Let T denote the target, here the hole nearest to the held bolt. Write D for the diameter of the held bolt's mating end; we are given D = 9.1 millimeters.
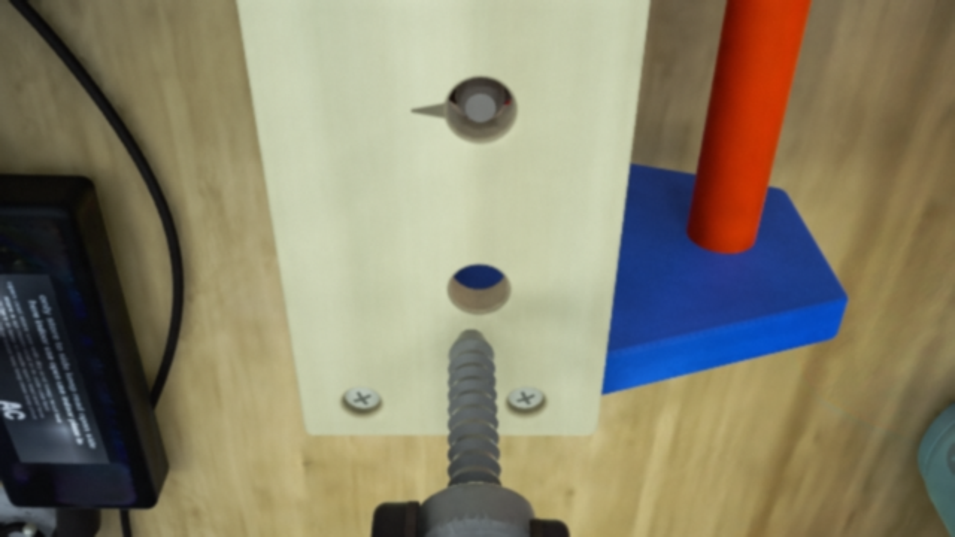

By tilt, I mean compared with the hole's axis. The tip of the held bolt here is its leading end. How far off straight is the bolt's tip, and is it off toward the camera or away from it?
4°, toward the camera
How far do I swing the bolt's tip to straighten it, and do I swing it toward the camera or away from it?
4°, away from the camera
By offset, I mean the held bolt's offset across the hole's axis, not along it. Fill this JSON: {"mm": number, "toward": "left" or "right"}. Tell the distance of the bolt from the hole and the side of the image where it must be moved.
{"mm": 1.7, "toward": "right"}
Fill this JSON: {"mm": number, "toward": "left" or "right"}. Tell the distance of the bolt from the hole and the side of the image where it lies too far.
{"mm": 1.7, "toward": "left"}
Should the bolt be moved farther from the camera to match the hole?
No
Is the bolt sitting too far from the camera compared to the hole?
Yes
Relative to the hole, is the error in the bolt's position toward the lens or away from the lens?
Away from the lens
